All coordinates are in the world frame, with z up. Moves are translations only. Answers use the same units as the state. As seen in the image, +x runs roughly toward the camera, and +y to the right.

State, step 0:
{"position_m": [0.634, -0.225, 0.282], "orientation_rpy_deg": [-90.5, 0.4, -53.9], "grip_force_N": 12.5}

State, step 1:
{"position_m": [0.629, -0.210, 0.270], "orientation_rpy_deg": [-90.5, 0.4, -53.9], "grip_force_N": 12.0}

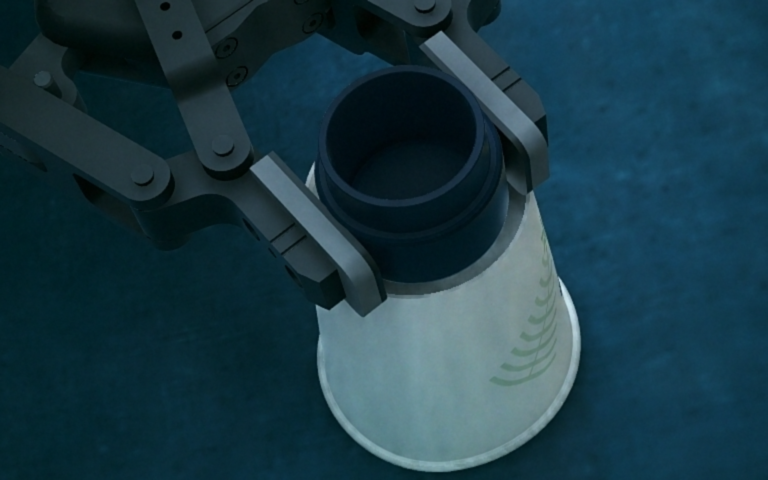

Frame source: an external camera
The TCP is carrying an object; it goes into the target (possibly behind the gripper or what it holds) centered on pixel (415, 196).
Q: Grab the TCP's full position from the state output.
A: [0.629, -0.210, 0.270]
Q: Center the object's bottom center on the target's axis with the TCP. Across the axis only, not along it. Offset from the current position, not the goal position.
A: [-0.006, -0.001, 0.000]
